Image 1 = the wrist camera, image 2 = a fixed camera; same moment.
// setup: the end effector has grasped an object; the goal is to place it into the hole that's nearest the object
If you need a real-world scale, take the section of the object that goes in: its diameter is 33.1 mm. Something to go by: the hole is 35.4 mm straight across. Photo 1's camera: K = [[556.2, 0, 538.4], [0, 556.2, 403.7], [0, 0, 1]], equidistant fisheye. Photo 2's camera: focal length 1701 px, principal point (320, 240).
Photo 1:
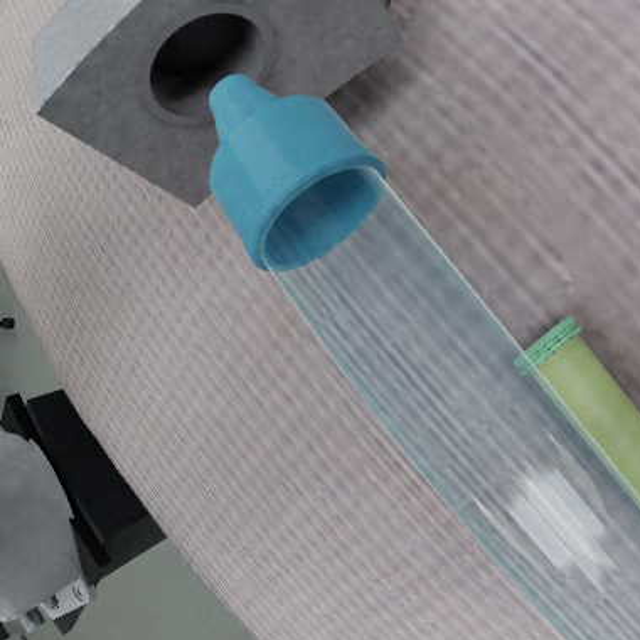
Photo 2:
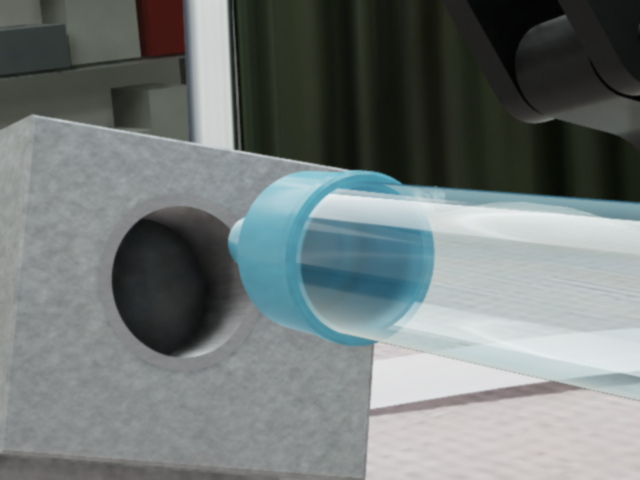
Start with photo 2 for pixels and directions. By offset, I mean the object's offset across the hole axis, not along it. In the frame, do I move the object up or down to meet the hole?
down

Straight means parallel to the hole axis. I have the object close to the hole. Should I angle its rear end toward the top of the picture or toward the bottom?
Top

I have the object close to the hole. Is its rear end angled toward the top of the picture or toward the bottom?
Bottom

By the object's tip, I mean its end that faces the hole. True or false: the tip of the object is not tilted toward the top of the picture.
False

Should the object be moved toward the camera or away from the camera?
toward the camera

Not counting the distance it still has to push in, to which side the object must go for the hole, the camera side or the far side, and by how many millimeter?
To the camera side, 6 mm.
